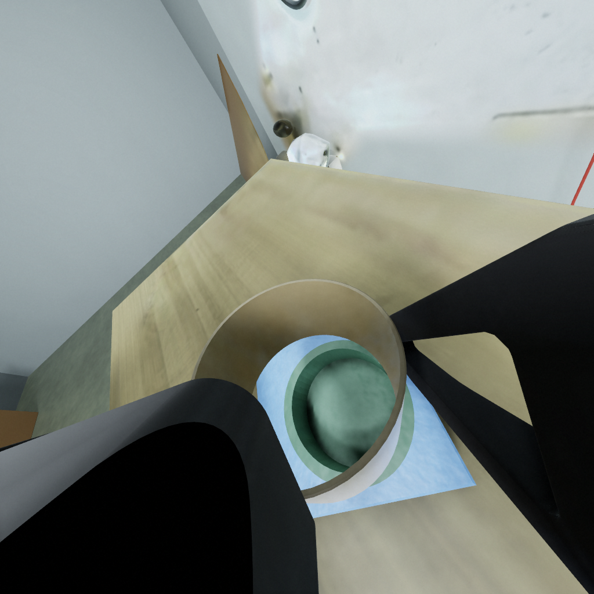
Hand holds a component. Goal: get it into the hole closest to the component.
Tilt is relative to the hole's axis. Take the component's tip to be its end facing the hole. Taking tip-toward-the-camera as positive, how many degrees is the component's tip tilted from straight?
-4 degrees
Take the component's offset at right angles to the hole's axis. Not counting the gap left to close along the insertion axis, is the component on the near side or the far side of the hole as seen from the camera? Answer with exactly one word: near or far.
near
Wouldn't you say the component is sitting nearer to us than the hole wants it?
Yes
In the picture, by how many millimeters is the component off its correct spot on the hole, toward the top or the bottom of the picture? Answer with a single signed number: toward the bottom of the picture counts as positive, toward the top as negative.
+2.4 mm
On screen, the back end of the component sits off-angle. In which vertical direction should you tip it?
Down
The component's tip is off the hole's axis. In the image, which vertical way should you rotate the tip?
Up
